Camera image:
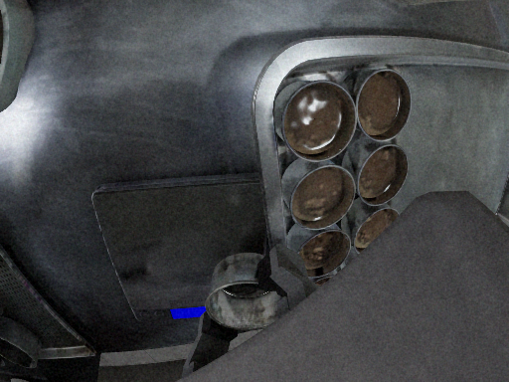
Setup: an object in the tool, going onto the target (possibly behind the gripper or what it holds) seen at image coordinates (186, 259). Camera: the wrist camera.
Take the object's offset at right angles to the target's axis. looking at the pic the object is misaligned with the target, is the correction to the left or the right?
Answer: to the left
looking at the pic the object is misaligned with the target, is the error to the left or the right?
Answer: to the right
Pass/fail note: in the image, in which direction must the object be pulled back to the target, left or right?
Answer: Left
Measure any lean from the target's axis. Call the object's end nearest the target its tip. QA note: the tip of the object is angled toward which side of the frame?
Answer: Right
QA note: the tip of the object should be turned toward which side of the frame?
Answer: Left
